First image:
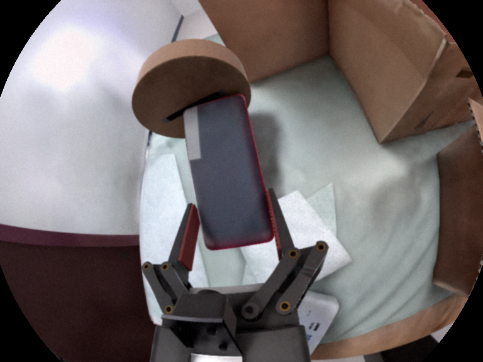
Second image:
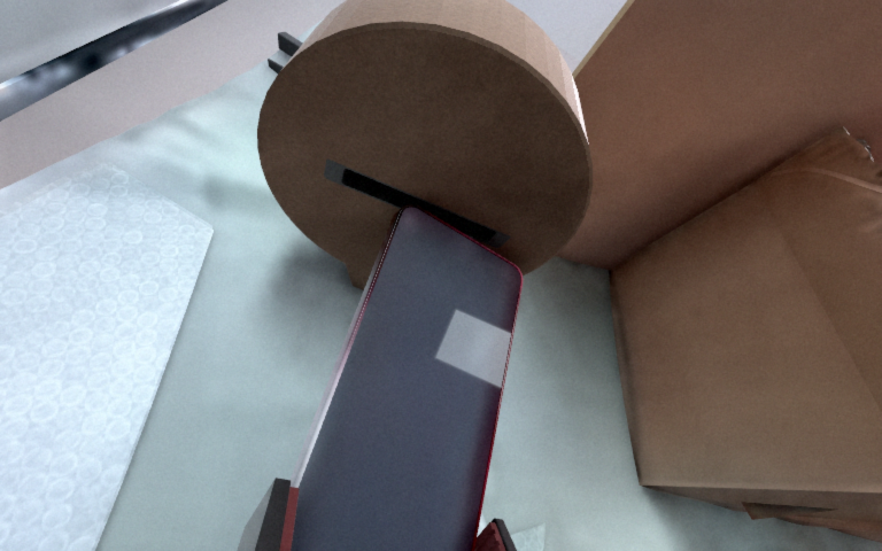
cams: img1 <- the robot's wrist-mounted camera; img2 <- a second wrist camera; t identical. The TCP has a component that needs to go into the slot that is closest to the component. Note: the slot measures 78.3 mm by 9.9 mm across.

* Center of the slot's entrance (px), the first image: [191, 107]
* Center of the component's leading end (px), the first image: [212, 102]
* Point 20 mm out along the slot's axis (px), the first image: [192, 119]
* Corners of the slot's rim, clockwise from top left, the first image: [165, 118], [217, 91], [221, 96], [170, 121]
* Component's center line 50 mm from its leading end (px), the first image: [219, 140]
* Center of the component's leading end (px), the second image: [465, 239]
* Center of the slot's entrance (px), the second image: [422, 208]
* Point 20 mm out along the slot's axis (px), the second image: [415, 240]
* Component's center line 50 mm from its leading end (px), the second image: [440, 332]
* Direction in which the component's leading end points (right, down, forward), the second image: [0.26, -0.88, 0.40]
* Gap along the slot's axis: 4 mm
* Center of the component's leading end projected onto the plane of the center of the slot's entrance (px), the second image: [466, 234]
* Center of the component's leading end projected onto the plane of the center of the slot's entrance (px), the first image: [212, 100]

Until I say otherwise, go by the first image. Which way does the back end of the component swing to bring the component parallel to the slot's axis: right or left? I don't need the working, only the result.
Left

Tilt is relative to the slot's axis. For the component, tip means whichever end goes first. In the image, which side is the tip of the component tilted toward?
Left

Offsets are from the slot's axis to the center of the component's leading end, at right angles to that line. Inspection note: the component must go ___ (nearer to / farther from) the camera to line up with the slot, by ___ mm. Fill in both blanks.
Farther from, 8 mm

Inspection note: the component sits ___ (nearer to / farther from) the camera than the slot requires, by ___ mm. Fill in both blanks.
Nearer to, 8 mm

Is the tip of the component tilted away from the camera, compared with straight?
No

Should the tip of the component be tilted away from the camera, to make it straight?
Yes

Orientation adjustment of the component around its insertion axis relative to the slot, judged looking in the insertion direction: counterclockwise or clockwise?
counterclockwise
